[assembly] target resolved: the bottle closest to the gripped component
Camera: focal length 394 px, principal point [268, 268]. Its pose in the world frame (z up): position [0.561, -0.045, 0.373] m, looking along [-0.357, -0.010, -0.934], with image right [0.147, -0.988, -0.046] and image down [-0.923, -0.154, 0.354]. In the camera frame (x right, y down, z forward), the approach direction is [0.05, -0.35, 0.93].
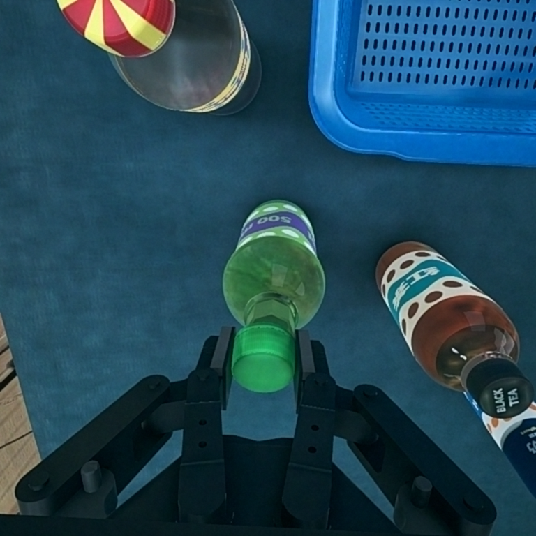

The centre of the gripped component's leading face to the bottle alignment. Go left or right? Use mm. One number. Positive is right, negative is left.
2.0
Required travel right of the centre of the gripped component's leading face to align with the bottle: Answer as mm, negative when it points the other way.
2.0
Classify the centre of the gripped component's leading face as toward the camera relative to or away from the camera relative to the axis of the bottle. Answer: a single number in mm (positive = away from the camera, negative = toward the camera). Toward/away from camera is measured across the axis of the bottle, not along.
3.7
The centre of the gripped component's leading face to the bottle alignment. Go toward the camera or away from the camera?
toward
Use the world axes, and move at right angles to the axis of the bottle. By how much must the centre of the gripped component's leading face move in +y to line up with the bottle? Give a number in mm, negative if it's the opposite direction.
-1.7
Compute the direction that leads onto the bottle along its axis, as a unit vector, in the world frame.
[0.00, 0.00, -1.00]
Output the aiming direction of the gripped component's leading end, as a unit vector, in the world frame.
[0.24, 0.04, -0.97]
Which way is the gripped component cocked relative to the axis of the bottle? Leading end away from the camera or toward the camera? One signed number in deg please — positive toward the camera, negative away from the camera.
14
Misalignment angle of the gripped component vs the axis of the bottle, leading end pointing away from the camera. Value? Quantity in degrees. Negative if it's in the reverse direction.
-14
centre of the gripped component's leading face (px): [264, 344]
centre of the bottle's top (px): [269, 334]
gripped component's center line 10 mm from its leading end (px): [263, 359]
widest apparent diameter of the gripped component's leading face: 61 px
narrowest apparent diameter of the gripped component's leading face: 43 px
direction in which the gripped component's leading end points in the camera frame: [0.04, -0.57, 0.82]
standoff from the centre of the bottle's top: 4.2 mm
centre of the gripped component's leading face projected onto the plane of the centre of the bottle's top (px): [265, 340]
